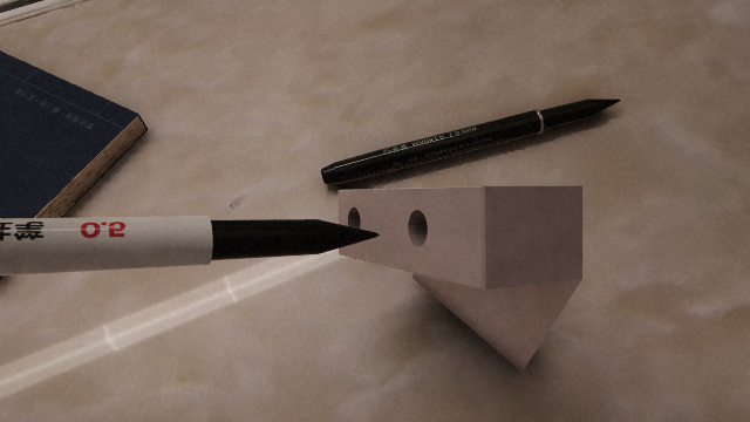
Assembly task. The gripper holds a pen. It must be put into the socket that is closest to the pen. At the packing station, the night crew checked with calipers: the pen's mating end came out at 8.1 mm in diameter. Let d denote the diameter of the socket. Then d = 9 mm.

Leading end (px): (379, 234)
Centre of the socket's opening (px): (417, 228)
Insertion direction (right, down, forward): [0.89, -0.02, 0.46]
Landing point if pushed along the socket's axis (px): (411, 233)
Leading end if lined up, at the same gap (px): (384, 229)

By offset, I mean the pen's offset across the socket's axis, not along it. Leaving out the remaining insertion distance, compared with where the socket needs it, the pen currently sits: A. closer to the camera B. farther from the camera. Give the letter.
B

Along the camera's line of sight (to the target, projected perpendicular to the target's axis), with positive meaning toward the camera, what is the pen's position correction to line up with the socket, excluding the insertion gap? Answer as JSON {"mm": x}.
{"mm": 2.8}

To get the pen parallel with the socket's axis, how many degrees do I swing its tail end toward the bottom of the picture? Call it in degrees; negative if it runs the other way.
1

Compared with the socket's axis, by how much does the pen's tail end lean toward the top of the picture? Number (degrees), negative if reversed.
1
